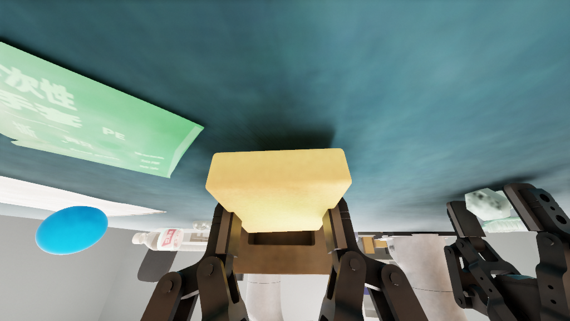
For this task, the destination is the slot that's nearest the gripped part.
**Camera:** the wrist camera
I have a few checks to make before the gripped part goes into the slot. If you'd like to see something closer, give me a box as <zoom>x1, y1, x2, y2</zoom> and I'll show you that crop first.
<zoom>200, 150, 320, 270</zoom>
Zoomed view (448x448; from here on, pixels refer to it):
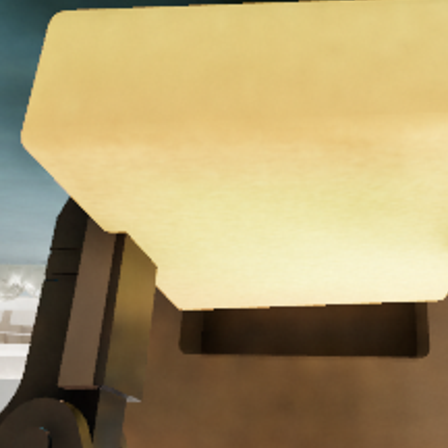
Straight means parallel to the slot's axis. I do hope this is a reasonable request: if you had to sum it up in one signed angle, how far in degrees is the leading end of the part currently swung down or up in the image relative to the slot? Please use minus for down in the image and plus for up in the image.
-5.4°
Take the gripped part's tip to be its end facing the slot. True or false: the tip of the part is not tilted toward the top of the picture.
True
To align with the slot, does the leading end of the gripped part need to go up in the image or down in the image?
down
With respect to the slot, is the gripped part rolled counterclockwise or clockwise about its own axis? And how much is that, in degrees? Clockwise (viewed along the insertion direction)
2.6 degrees counterclockwise
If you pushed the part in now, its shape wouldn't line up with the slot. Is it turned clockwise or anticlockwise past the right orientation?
It's turned anticlockwise past it.
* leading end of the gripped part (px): [310, 264]
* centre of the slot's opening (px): [304, 308]
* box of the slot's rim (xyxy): [177, 263, 430, 357]
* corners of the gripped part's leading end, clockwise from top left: [184, 230], [435, 220], [445, 301], [177, 311]
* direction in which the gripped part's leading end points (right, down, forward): [0.03, 0.55, 0.83]
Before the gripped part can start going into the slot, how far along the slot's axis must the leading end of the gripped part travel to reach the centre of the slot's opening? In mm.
Can't tell exactly when looking along the axis: about 22 to 43 mm. A side view would help.
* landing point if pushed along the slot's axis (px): [314, 280]
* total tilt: 5.4 degrees
